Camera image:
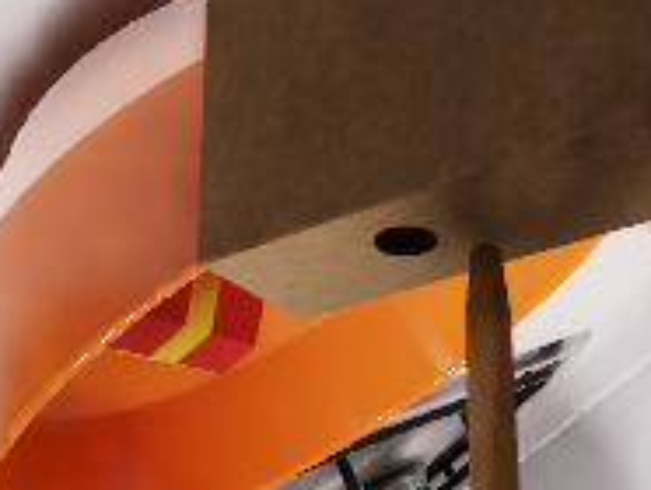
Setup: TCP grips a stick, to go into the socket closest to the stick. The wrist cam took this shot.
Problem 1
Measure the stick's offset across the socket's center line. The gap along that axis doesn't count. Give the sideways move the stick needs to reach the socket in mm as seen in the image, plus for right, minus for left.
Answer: -9 mm
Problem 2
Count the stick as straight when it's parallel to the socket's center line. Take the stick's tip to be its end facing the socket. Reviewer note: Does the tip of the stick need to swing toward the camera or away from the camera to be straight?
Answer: The tip needs to swing 4° toward the camera.
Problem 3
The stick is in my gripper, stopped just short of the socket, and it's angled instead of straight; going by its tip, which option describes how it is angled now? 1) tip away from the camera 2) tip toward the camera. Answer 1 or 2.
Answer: 1
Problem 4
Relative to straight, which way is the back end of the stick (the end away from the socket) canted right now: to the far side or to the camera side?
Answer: Camera side
